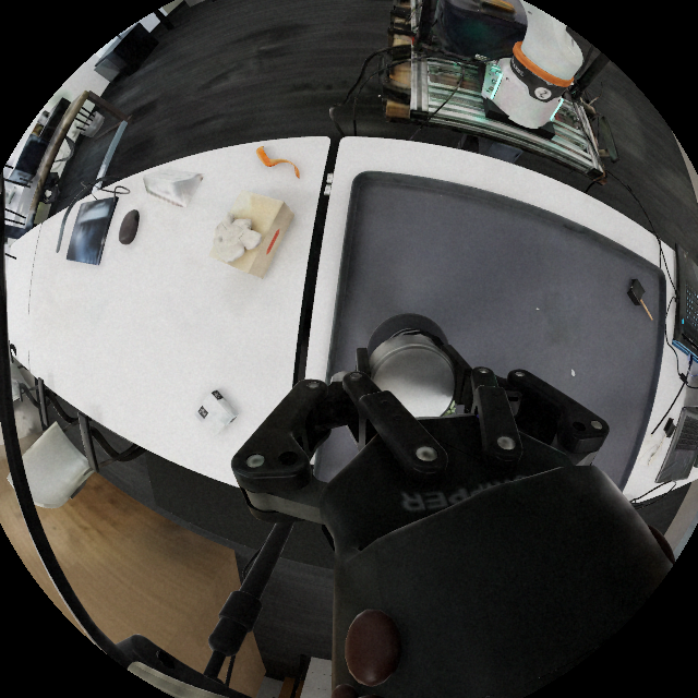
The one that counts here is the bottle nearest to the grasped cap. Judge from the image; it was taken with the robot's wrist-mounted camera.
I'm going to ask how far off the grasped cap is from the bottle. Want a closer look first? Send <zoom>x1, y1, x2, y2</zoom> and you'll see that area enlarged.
<zoom>330, 300, 490, 460</zoom>
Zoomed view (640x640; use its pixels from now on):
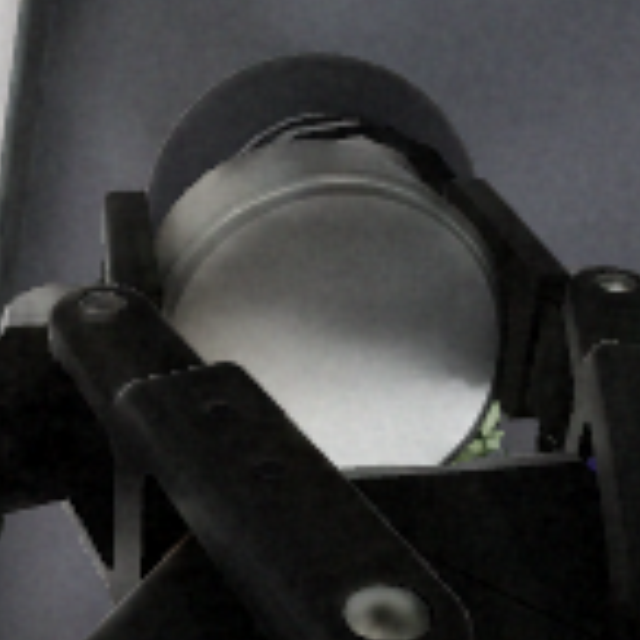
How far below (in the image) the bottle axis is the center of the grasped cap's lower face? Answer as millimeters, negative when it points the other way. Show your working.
Leading end at (303, 302), bottle at (353, 260)
Gap along the axis ≈ 8.8 mm
Pushed straight on, it lands at (298, 292)
Its miss has a component of 31.9 px toward the bottom of the picture
Scale that way ≈ 6.21 px/mm
Offset = 31.9 / 6.21 = 5.1 mm
Final answer: 5.1
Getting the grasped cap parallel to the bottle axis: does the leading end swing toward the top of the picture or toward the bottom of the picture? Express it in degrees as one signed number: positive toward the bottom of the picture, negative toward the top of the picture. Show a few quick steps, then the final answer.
Leading end at (303, 302)
20 mm back along its center line: (328, 349)
If it were straight, that would be at (317, 329)
The difference has a component of 20.0 px toward the bottom of the picture
At about 7.32 px/mm, that's 20.0 / 7.32 = 2.7 mm
Its back end leans asin(2.7 / 20) = 8° that way, so its leading end points toward the top of the picture
Final answer: 8
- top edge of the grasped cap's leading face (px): (311, 138)
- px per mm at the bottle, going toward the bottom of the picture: 6.2
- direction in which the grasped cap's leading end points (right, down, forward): [0.03, -0.22, 0.97]
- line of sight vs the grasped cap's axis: 21 deg
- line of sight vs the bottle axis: 12 deg
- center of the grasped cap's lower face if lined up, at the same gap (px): (361, 268)
